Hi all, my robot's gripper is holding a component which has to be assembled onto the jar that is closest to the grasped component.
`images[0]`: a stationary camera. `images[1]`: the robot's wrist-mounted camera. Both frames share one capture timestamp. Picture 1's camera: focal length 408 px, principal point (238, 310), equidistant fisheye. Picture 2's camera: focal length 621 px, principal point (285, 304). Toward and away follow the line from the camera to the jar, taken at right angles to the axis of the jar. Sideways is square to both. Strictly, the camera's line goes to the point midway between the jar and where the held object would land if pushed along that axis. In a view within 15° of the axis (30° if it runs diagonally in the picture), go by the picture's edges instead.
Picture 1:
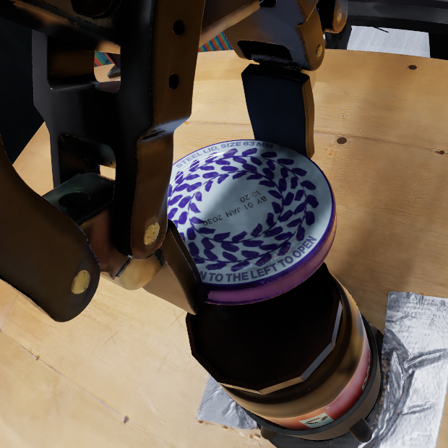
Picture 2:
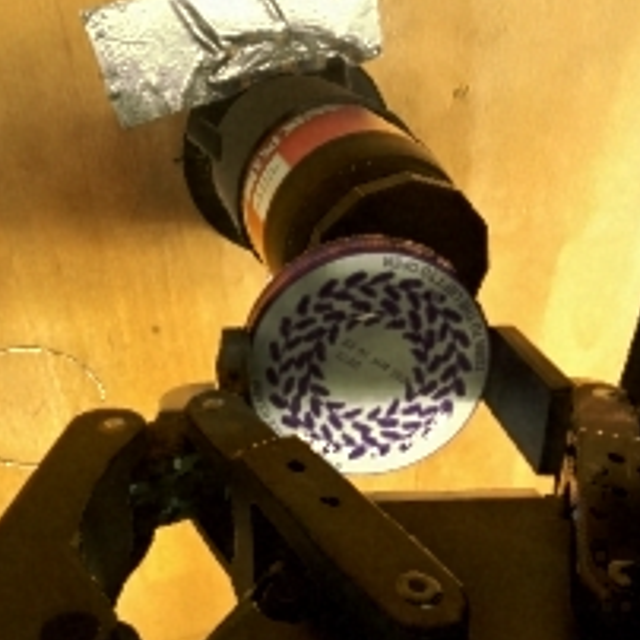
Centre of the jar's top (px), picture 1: (258, 309)
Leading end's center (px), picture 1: (238, 219)
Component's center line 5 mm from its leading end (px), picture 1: (236, 210)
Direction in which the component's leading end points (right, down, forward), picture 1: [0.13, 0.45, 0.88]
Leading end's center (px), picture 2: (362, 355)
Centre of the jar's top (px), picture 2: (401, 275)
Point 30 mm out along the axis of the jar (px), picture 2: (445, 325)
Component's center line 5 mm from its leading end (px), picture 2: (366, 363)
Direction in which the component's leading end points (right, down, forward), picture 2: [-0.07, -0.33, 0.94]
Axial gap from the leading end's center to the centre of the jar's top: 25.6 mm
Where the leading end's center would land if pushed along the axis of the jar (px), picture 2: (334, 309)
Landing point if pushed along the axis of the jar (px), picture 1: (261, 255)
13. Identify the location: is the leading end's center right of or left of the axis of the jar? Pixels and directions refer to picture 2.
Left
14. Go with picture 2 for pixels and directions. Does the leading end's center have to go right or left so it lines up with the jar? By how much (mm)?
Right, 22.5 mm
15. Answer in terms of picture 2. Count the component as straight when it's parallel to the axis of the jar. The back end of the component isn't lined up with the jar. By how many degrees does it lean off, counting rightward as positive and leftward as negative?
-2°
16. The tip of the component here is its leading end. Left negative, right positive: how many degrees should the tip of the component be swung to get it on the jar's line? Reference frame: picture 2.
-2°
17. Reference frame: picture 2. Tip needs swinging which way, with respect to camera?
Toward the camera.
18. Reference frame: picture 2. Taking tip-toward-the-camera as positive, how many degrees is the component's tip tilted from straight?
-14 degrees
